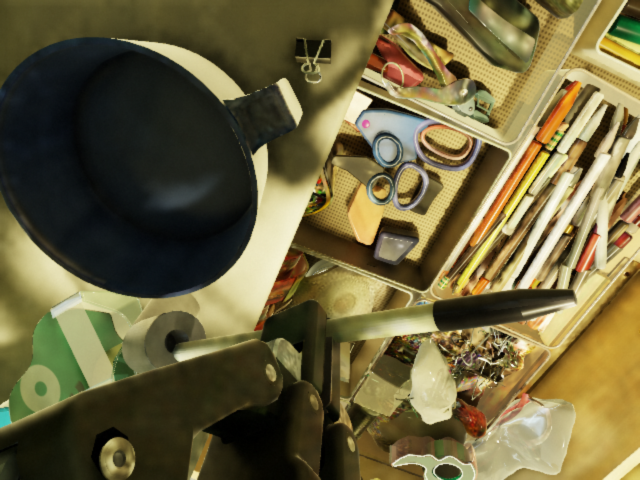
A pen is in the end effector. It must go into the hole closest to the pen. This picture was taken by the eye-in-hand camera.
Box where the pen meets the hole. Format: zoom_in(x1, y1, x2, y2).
zoom_in(130, 290, 230, 390)
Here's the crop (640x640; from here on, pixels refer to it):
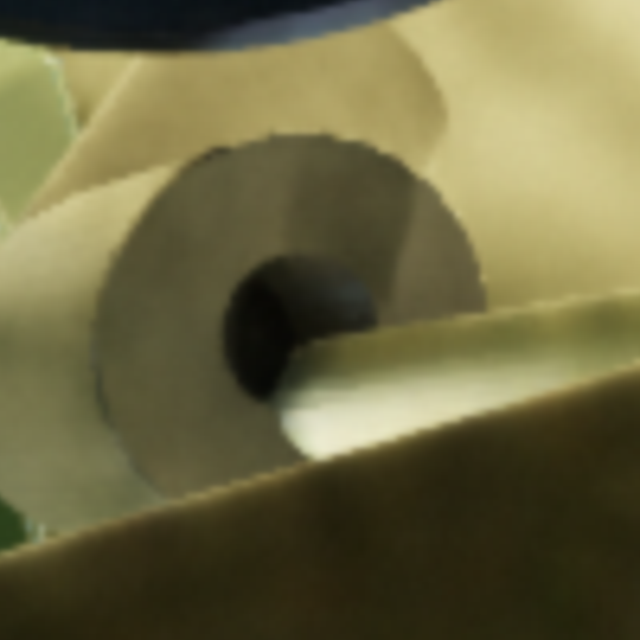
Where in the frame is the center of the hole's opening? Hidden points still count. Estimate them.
(300, 330)
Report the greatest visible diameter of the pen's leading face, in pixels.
122
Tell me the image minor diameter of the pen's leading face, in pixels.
99
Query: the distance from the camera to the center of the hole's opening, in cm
21.3 cm
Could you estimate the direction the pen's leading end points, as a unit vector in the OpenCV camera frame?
[-0.80, 0.23, 0.56]
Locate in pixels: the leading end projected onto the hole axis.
(318, 327)
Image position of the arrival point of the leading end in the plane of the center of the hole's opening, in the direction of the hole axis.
(307, 401)
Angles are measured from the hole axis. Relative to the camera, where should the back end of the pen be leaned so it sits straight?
Toward the camera
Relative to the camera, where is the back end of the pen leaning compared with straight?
Away from the camera
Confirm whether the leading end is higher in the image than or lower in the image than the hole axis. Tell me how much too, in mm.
5 mm lower
